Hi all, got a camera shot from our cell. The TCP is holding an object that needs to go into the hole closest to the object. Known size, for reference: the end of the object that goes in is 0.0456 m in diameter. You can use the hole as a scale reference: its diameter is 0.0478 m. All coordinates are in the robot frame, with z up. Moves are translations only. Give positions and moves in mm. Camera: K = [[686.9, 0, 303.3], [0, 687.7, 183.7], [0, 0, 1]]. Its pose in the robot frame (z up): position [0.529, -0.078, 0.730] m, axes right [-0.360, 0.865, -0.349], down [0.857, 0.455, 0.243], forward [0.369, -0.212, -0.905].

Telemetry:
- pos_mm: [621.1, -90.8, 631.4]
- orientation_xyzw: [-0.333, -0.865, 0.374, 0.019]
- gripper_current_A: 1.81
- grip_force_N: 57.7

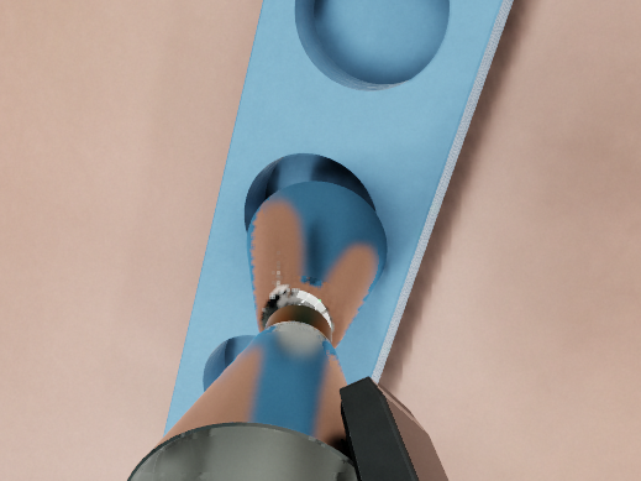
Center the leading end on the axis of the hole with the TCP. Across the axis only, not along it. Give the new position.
[618.3, -97.8, 631.4]
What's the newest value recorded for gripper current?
1.81 A
